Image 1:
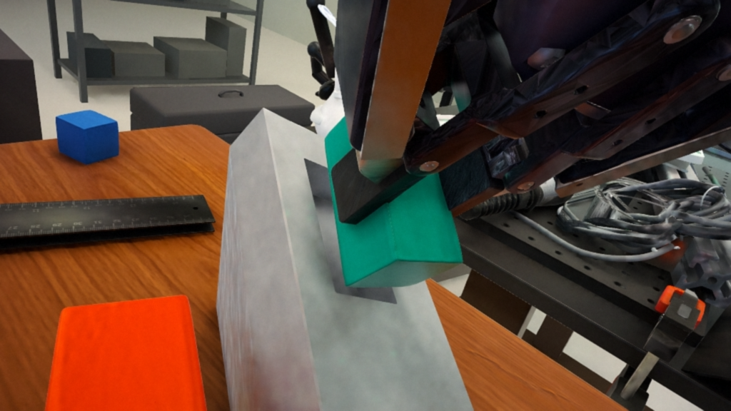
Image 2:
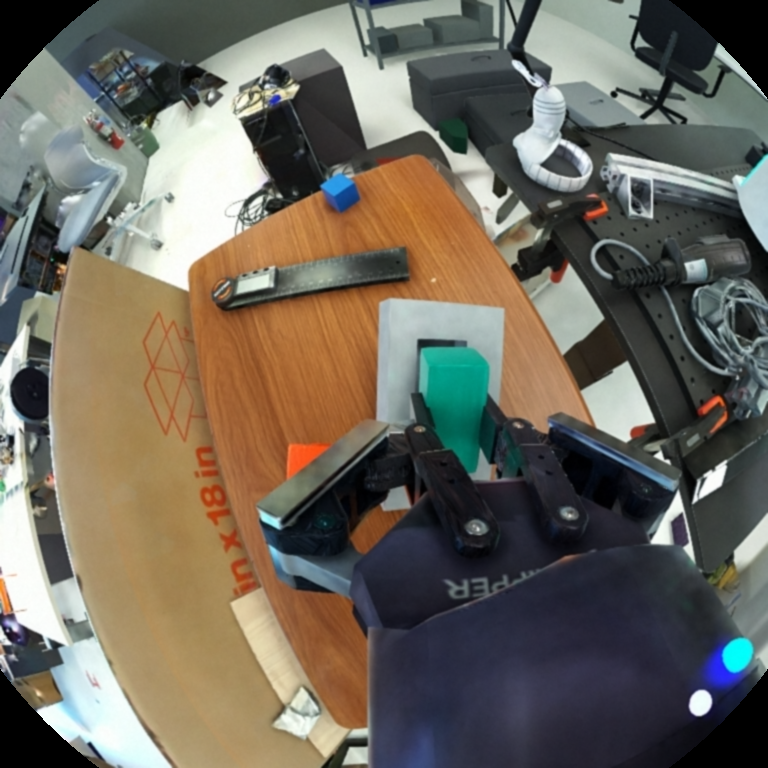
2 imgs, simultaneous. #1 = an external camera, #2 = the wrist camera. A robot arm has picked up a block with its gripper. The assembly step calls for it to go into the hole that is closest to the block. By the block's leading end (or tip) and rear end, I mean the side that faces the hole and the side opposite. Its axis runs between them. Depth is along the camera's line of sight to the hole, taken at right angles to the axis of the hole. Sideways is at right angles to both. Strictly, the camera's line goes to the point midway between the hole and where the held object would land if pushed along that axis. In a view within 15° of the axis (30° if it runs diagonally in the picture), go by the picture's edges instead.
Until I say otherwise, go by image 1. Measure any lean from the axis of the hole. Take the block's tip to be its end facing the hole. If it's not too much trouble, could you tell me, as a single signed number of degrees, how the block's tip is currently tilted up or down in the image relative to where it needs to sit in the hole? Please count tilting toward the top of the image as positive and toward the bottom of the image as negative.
+2°
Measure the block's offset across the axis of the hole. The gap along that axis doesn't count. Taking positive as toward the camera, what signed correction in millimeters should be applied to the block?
-2.9 mm
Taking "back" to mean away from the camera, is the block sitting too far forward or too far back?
too far forward
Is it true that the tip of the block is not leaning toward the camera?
Yes
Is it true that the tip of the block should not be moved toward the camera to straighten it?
No
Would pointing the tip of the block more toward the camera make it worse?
No
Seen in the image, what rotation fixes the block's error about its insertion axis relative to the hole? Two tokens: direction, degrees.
clockwise 4
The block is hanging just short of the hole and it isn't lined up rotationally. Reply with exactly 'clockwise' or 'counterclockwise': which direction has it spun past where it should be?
counterclockwise
